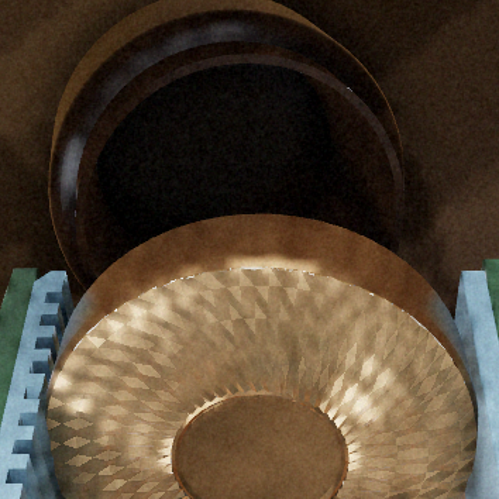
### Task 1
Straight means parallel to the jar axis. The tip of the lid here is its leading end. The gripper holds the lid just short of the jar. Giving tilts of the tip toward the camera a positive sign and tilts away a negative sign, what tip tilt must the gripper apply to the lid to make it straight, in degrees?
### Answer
-6.7°

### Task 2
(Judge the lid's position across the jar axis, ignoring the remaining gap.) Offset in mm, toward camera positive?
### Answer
-18.8 mm

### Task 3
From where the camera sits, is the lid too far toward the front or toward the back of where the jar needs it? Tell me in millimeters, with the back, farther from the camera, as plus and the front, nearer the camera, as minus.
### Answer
+18.8 mm

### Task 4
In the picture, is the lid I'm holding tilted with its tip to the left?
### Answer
No

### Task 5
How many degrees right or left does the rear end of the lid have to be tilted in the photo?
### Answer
12.5° right.

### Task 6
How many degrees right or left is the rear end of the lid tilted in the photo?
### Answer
12.5° left.
